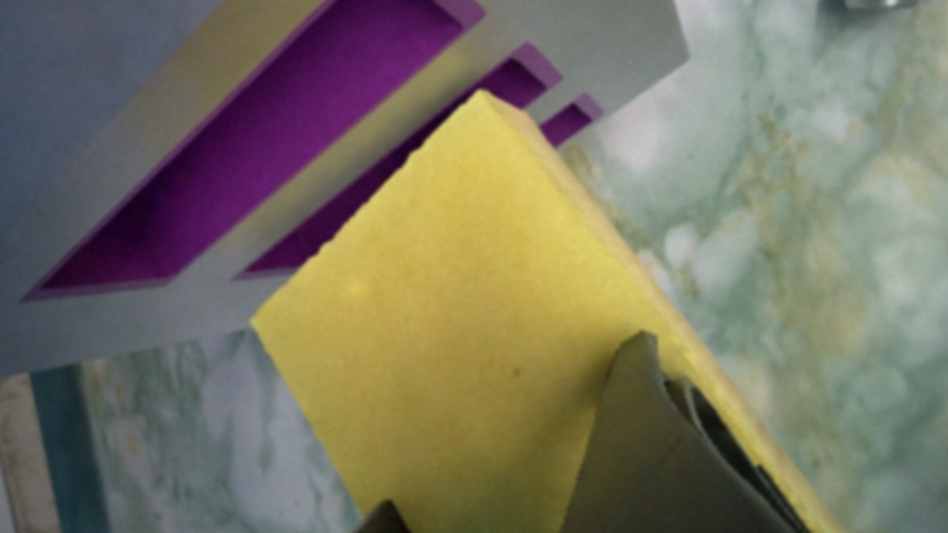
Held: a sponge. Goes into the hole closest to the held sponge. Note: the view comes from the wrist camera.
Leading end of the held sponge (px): [381, 215]
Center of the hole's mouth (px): [393, 180]
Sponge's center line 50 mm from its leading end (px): [523, 430]
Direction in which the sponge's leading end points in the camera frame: [-0.56, -0.80, 0.22]
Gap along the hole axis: 5.5 mm
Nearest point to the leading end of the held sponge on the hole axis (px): [406, 203]
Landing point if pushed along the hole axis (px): [368, 192]
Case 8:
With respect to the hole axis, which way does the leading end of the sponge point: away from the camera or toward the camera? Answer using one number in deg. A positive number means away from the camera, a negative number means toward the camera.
3
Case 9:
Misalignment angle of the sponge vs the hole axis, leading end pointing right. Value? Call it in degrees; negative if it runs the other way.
-5
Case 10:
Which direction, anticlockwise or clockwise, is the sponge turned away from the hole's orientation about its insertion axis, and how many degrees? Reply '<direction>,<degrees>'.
anticlockwise,3
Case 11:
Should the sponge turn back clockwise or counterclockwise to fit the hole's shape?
clockwise
